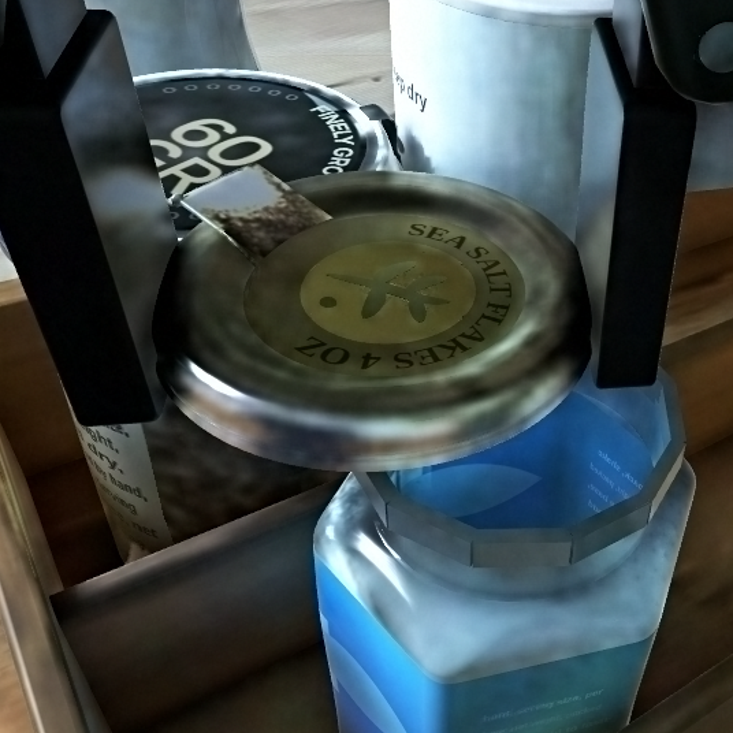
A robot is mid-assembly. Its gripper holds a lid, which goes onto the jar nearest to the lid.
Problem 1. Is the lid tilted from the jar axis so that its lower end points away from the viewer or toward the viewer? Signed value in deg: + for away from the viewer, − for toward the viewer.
-1
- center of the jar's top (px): (522, 408)
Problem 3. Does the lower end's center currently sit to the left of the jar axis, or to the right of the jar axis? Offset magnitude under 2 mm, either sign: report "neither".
left
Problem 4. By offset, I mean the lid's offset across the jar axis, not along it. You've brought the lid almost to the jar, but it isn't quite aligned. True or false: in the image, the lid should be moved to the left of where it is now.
False
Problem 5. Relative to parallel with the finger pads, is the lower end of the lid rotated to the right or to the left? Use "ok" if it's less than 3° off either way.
ok
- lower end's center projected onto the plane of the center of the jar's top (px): (393, 395)
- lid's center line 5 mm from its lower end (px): (386, 283)
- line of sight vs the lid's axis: 51°
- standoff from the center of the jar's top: 13.1 mm
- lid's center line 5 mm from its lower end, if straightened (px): (386, 283)
